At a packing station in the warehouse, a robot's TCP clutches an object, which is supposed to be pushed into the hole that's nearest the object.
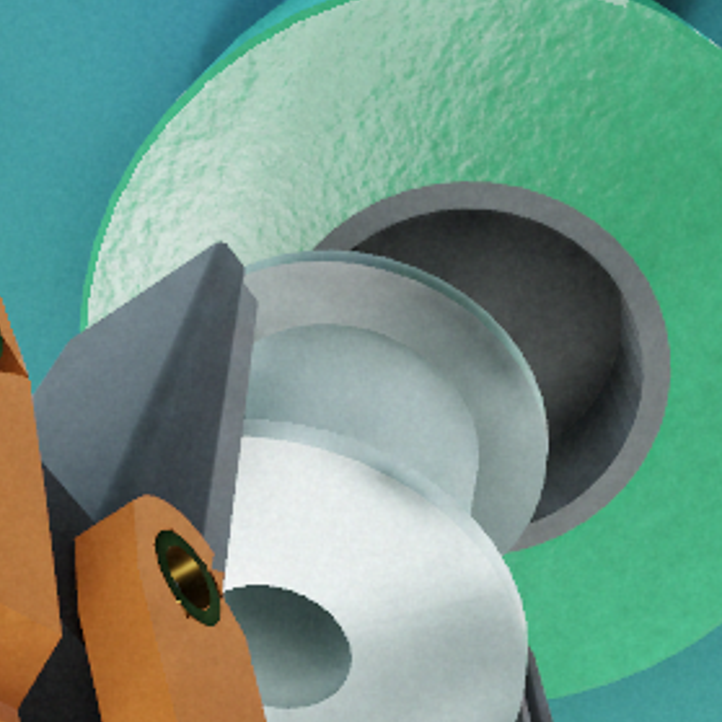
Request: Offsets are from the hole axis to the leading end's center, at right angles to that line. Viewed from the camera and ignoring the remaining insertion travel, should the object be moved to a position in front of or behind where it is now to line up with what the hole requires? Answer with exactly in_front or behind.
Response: behind
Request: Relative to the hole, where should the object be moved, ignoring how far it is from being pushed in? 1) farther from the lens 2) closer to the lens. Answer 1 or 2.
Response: 1
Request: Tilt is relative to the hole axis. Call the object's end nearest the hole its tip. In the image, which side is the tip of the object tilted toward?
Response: Right
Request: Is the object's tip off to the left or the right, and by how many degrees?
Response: The right, 7°
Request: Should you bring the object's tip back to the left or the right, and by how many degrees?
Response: The left, 7°
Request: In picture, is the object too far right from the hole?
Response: No
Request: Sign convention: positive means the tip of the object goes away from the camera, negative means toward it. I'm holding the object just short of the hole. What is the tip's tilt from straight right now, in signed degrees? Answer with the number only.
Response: -9
